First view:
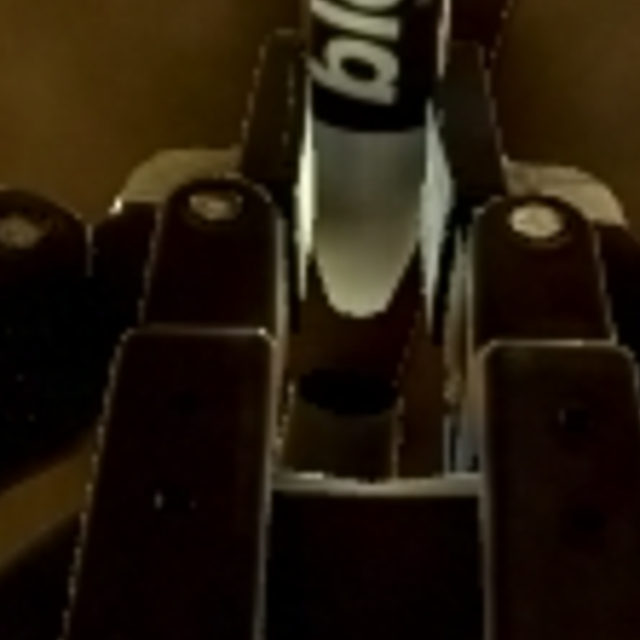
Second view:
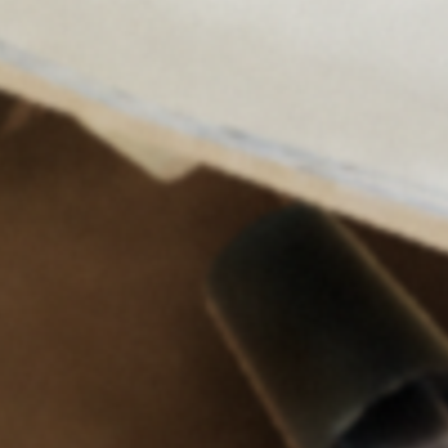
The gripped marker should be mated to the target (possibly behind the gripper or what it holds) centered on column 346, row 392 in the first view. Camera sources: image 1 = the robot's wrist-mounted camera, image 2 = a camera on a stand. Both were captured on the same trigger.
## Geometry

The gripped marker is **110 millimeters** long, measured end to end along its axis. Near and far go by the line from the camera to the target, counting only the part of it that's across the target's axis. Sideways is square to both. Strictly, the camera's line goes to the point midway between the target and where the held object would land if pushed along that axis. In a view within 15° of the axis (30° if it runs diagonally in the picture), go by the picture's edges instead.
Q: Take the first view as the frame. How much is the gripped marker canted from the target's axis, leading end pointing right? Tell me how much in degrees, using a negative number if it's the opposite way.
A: 4
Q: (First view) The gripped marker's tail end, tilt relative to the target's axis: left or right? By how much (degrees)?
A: left, 4°
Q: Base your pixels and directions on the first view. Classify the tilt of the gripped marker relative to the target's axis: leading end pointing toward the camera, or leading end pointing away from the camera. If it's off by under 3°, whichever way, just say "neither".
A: away
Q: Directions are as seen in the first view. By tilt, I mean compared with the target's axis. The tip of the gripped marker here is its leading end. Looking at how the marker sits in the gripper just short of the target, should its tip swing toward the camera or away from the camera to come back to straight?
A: Its tip should swing 12° toward the camera.
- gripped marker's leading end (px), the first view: (359, 298)
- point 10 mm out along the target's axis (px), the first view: (355, 328)
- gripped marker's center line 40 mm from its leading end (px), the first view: (375, 17)
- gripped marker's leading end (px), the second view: (192, 156)
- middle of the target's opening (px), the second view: (267, 257)
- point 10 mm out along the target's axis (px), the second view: (215, 187)
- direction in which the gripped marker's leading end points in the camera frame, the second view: [0.56, 0.80, -0.21]
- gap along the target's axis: 14.4 mm
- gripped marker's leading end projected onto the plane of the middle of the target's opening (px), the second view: (267, 257)
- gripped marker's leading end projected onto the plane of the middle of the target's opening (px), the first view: (345, 393)
